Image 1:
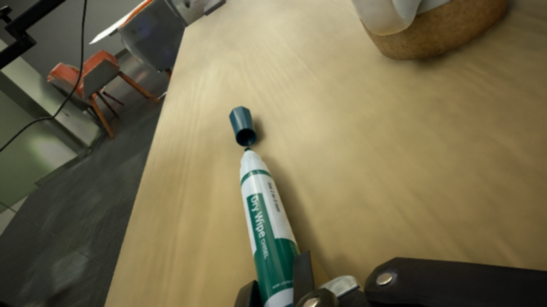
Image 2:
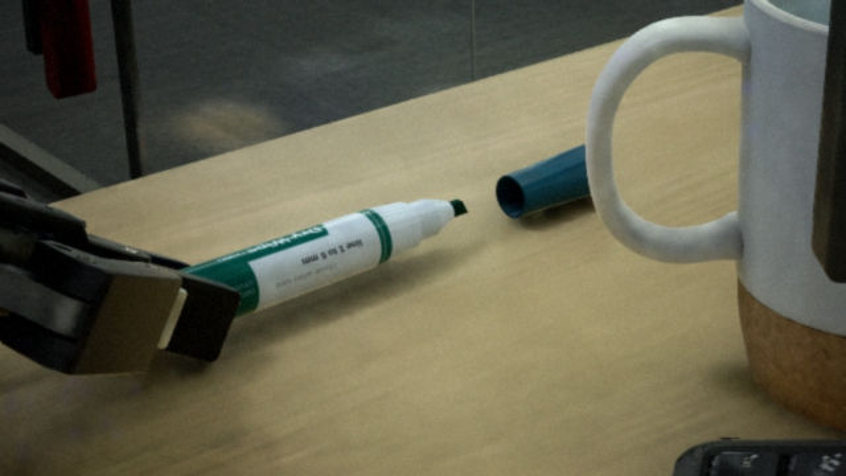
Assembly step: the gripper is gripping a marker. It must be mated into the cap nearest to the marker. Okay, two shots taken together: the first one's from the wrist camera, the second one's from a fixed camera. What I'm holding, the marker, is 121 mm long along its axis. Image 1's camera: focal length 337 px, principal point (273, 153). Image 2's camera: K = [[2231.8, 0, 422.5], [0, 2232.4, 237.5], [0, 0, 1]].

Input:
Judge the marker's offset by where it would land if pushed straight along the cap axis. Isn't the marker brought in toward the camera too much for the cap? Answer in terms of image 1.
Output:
Yes
